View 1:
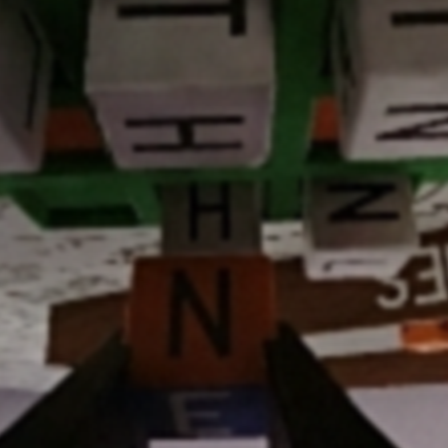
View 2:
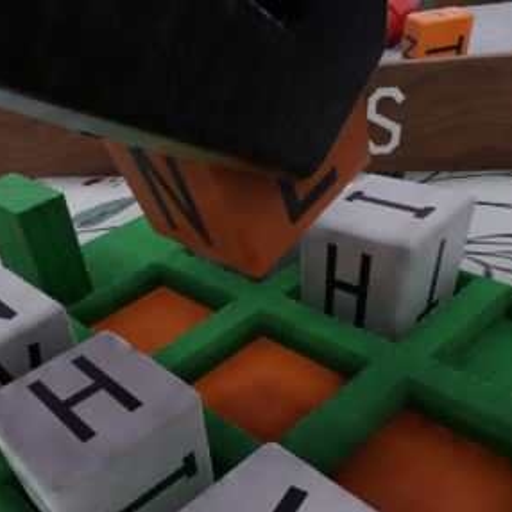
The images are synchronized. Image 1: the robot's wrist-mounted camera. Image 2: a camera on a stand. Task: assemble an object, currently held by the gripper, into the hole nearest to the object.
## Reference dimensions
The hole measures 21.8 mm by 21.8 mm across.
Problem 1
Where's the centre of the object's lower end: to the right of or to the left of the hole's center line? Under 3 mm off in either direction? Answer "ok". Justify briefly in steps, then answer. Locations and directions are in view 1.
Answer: Leading end at [204, 289], hole at [204, 140]
Gap along the axis ≈ 26.3 mm
Pushed straight in, it lands at [204, 140]
Its miss has a component of 0.1 px to the left
Scale that way ≈ 5.81 px/mm
Offset = 0.1 / 5.81 = 0.0 mm
Final answer: ok

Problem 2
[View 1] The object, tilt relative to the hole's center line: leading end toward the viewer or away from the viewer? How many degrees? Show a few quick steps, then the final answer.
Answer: If it were straight, the object would be seen about 76° from end-on
It's seen about 57° from end-on
Its tail end leans 76 - 57 = 19° toward the viewer, so its leading end points away from the viewer
Final answer: 19 deg away

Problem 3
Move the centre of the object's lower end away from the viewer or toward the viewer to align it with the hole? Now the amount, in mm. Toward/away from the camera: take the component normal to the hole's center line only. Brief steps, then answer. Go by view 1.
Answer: View 1: leading end at [204, 289], hole at [204, 140]
View 2: leading end at [257, 202], hole at [263, 368]
Let g be the gap along the axis, d the offset away from view 1's camera, and s the offset to the right in view 1
s ≈ 0.0 mm
In view 1 it looks 23.3 mm out along the axis: 0.88 g + 0.47 d = 23.3
In view 2 it looks 0.2 mm across the axis (right is positive): 0.76 d - 0.65 s = 0.2
Solving: g = 26.3 mm, d = 0.3 mm
Final answer: 0.3 mm toward

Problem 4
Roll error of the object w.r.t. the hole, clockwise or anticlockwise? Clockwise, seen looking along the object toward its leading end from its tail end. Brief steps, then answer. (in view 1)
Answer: Across its leading end, its midline runs from [140, 290] to [269, 287]
Matched to the hole, that would run from [141, 291] to [269, 286]
So it's rolled about 2° clockwise
Final answer: Clockwise
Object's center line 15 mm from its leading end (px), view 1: [203, 379]
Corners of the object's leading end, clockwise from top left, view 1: [131, 252], [271, 249], [267, 320], [148, 323]
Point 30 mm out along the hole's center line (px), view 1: [205, 312]
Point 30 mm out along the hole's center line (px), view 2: [254, 171]
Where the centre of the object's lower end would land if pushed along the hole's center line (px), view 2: [265, 367]

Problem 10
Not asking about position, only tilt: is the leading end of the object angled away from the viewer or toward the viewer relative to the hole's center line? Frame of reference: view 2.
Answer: Away

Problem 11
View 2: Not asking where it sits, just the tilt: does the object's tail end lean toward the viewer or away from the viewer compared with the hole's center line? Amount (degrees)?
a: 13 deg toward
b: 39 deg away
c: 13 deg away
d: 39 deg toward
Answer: a
